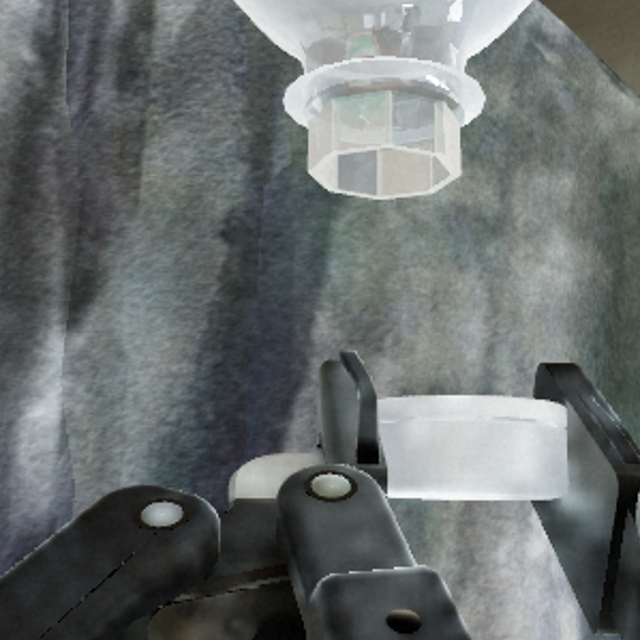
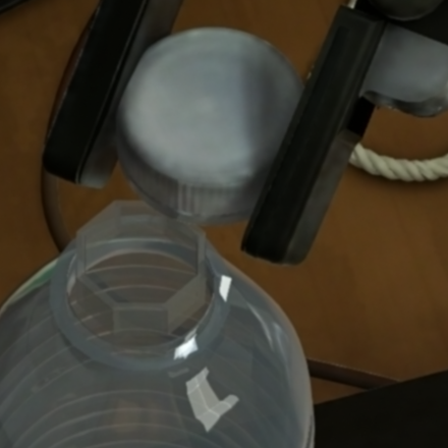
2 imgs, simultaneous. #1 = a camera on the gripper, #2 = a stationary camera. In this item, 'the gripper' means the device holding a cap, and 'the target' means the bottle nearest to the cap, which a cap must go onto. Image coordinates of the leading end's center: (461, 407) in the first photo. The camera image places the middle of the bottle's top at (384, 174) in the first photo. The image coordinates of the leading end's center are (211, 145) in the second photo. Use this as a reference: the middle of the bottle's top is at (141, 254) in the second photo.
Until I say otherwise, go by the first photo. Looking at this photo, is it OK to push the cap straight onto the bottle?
Not yet. Tilt the cap's rear end 3 degrees toward the camera, pivoting on its leading end. Move the cap 10.7 mm left. Then push it straight on.
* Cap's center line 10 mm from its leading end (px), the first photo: (462, 480)
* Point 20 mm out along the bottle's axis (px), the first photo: (385, 301)
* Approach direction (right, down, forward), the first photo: [0.02, -0.94, 0.34]
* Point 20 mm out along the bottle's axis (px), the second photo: (142, 187)
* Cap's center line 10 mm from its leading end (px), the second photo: (211, 109)
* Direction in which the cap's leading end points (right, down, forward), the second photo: [0.01, 0.50, 0.87]
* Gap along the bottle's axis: 35.5 mm
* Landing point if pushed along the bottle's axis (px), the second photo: (203, 269)
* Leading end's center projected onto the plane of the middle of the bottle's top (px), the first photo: (455, 171)
